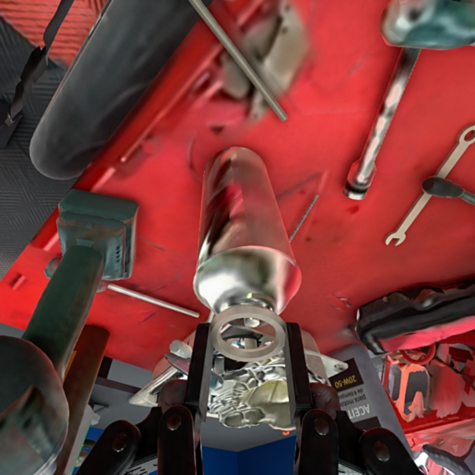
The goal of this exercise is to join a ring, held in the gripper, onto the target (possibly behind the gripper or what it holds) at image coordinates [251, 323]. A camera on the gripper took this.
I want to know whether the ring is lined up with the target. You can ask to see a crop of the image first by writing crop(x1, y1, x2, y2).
crop(200, 270, 310, 380)
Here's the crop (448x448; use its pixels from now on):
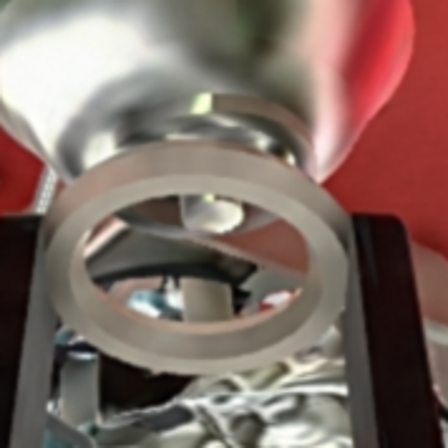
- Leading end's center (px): [196, 245]
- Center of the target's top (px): [212, 217]
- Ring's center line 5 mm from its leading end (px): [195, 278]
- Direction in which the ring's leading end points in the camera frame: [0.05, -0.52, 0.85]
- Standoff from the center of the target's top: 3.6 mm
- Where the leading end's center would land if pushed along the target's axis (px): [193, 220]
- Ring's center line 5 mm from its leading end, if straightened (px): [199, 282]

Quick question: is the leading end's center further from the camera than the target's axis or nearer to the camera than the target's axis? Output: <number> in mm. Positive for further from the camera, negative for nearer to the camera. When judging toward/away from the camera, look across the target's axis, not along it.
+0.2

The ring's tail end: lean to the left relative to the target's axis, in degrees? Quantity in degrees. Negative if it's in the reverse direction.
+5

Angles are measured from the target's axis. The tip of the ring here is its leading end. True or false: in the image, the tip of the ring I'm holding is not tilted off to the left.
True

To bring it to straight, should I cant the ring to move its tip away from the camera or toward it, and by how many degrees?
Tip toward the camera, 9°
